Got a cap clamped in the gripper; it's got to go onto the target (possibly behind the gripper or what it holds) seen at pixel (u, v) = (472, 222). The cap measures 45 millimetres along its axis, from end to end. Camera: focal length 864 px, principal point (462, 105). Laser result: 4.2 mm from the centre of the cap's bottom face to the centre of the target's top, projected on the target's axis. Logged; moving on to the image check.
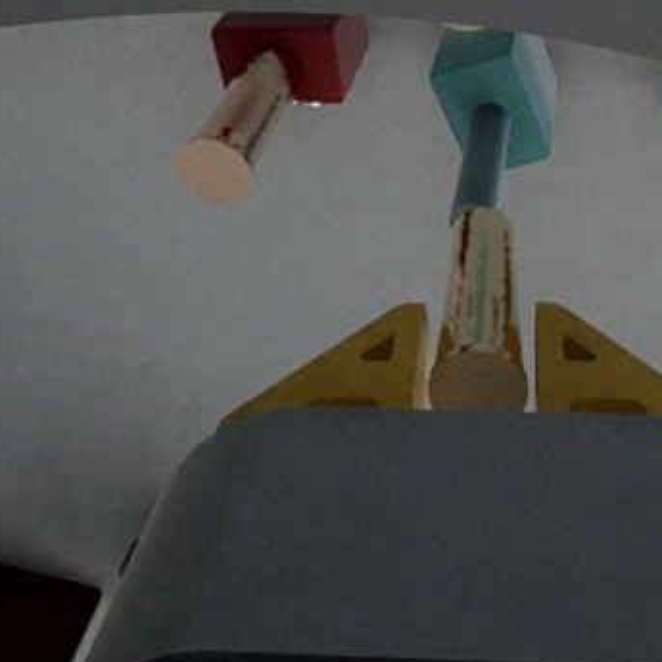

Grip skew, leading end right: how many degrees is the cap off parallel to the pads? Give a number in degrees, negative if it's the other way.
0
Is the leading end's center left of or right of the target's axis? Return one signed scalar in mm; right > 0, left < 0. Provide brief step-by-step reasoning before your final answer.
Leading end at (483, 236), target at (472, 222)
Gap along the axis ≈ 4.2 mm
Pushed straight on, it lands at (486, 222)
Its miss has a component of 13.6 px right
Scale that way ≈ 5.07 px/mm
Offset = 13.6 / 5.07 = 2.7 mm
Answer: 2.7
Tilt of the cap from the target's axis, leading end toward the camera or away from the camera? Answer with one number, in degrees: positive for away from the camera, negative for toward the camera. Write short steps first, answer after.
Leading end at (483, 236)
30 mm back along its center line: (480, 331)
If it were straight, that would be at (465, 356)
The difference has a component of 24.7 px toward the camera
At about 4.28 px/mm, that's 24.7 / 4.28 = 5.8 mm
Its tail end leans asin(5.8 / 30) = 11° that way, so its leading end points away from the camera
Answer: 11
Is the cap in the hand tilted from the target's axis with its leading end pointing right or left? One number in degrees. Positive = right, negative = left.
-3
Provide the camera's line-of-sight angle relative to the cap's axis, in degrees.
30 degrees
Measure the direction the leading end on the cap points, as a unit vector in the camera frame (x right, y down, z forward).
[0.04, -0.37, 0.93]
